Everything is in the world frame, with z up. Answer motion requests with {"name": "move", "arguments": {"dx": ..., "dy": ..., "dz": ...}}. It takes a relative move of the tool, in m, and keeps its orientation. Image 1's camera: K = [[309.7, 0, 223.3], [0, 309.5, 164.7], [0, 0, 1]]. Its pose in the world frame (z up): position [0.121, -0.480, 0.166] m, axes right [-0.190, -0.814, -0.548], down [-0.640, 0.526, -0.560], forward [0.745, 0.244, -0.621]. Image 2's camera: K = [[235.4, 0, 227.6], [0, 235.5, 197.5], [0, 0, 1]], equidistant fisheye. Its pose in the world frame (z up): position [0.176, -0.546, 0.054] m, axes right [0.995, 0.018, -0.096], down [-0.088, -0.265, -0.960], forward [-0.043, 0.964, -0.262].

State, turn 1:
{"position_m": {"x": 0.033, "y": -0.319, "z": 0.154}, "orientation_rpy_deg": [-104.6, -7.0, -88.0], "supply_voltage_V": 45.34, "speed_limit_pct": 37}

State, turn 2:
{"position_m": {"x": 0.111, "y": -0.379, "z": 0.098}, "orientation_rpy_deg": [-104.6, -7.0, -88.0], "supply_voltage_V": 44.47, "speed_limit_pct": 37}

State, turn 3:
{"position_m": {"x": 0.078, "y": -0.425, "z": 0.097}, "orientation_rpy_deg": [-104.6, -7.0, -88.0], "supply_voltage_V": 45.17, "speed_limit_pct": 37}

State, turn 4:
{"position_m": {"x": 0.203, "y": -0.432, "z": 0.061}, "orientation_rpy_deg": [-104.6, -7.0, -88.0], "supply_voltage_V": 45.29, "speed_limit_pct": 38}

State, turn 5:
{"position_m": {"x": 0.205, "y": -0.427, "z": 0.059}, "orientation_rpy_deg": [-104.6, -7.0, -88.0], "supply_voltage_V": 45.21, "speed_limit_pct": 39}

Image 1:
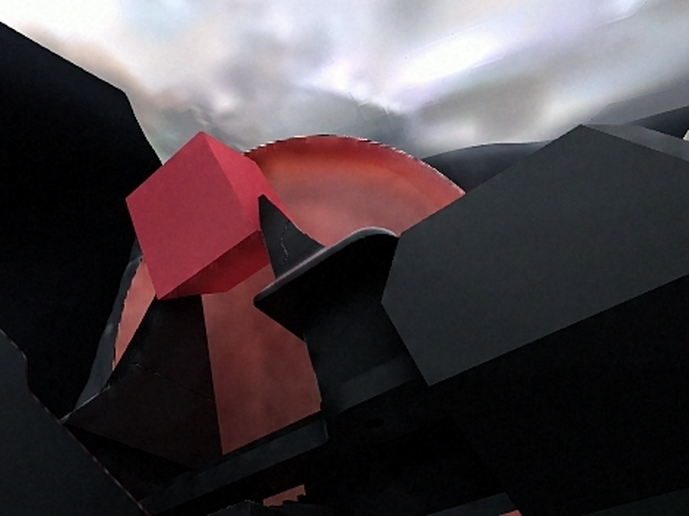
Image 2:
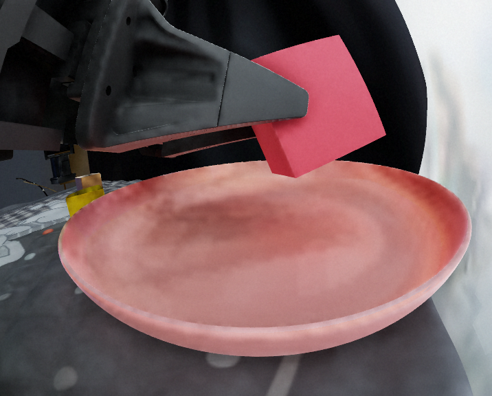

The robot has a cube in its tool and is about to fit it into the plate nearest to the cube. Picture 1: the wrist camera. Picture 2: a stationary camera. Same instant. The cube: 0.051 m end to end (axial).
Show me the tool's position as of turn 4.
{"x": 0.203, "y": -0.432, "z": 0.061}

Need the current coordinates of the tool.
{"x": 0.205, "y": -0.427, "z": 0.059}

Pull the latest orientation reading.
[-104.6, -7.0, -88.0]
